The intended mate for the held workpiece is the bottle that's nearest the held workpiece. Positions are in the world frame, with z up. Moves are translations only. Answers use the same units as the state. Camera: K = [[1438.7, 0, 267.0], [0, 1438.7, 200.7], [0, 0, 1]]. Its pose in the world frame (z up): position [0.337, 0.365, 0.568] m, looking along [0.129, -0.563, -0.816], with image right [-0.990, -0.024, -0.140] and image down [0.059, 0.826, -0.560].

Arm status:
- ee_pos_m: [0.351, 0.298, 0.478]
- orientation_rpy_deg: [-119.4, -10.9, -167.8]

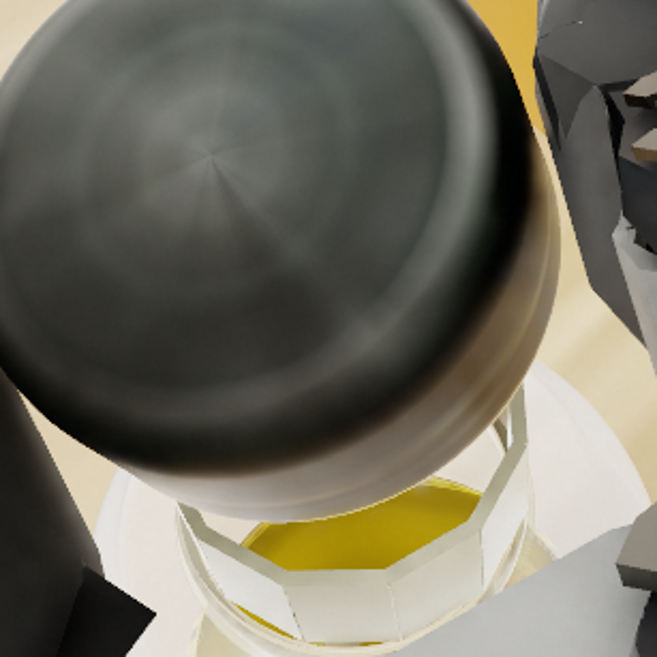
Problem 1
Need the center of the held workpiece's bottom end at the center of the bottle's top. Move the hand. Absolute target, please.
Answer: [0.350, 0.298, 0.452]
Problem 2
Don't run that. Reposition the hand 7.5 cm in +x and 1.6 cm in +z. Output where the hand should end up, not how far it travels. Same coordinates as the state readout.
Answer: [0.426, 0.298, 0.494]
